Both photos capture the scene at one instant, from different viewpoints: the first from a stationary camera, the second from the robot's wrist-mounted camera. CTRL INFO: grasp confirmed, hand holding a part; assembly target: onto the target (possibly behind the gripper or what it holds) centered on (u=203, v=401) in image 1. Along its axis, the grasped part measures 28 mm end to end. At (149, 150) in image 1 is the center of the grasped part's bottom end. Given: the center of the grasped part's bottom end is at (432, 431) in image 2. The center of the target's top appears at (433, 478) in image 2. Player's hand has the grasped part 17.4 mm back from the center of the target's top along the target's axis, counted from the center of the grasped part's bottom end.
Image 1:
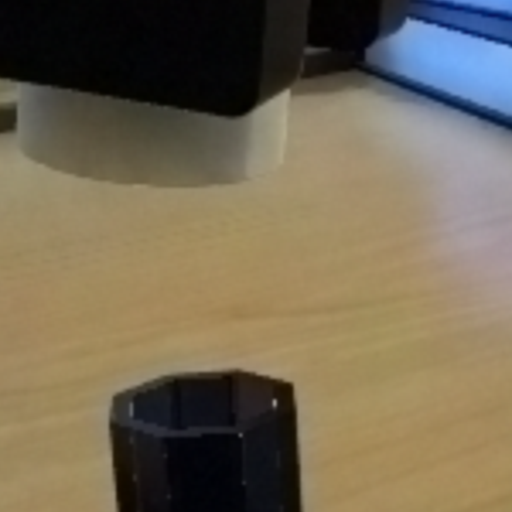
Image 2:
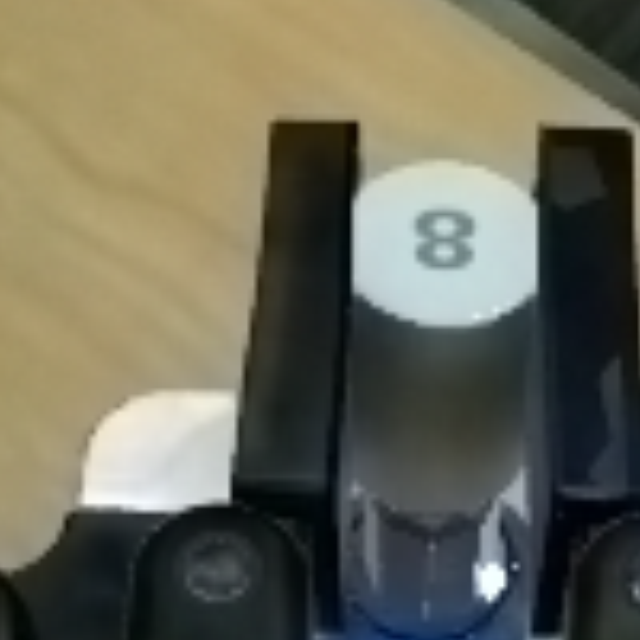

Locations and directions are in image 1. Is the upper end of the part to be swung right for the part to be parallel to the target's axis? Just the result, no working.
no

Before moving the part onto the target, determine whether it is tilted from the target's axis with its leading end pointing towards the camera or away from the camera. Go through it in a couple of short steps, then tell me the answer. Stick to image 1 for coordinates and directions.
If it were straight, the part would be seen about 79° from end-on
It's seen about 75° from end-on
Its upper end leans 79 - 75 = 4° towards the camera, so its leading end points away from the camera
So: away

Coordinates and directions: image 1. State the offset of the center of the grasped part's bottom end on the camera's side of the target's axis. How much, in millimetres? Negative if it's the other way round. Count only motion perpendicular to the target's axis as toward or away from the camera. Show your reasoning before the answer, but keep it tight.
Image 1: leading end at (149, 150), target at (203, 401)
Image 2: leading end at (432, 431), target at (433, 478)
Let g be the gap along the axis, d the offset away from image 1's camera, and s the offset to the right in image 1
s ≈ -2.3 mm
In image 1 it looks 16.9 mm out along the axis: 0.94 g + 0.34 d = 16.9
In image 2 it looks -0.3 mm across the axis (right is positive): -0.9 d - 0.44 s = -0.3
Solving: g = 17.5 mm, d = 1.5 mm
So: -1.5
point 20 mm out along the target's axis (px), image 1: (180, 113)
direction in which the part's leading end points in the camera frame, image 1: [-0.06, 0.92, 0.39]
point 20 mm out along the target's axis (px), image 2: (438, 392)
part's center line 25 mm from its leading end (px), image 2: (444, 258)
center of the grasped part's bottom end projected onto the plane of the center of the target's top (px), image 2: (428, 503)
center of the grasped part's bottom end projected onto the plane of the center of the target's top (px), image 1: (170, 396)
